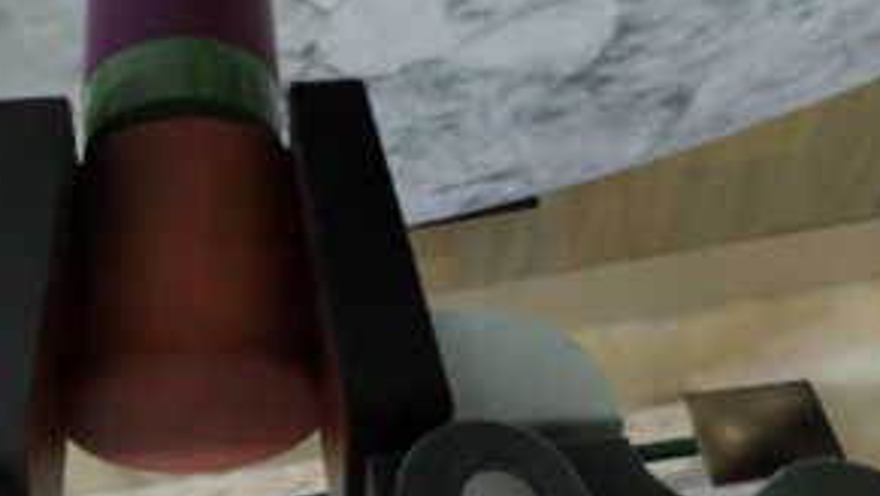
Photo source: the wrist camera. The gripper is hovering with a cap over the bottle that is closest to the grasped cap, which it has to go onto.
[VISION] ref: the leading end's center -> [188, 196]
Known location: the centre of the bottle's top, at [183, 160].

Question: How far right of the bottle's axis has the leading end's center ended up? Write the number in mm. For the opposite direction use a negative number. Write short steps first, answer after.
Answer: Leading end at [188, 196], bottle at [183, 160]
Gap along the axis ≈ 4.3 mm
Pushed straight on, it lands at [187, 159]
Its miss has a component of 3.6 px right
Scale that way ≈ 9.87 px/mm
Offset = 3.6 / 9.87 = 0.4 mm
Final answer: +0.4
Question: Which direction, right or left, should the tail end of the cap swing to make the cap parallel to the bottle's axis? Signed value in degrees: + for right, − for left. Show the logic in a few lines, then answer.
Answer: Leading end at [188, 196]
20 mm back along its center line: [195, 394]
If it were straight, that would be at [194, 401]
The difference has a component of 1.2 px right
At about 11.89 px/mm, that's 1.2 / 11.89 = 0.1 mm
Its tail end leans asin(0.1 / 20) = 0° that way
Final answer: 0
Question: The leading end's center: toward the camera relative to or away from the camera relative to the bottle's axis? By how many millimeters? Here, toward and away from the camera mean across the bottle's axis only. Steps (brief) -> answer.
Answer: Leading end at [188, 196], bottle at [183, 160]
Gap along the axis ≈ 4.3 mm
Pushed straight on, it lands at [187, 159]
Its miss has a component of 1.0 px toward the camera
Scale that way ≈ 5.76 px/mm
Offset = 1.0 / 5.76 = 0.2 mm
Final answer: 0.2 mm toward
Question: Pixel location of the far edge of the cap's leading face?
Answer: [190, 265]
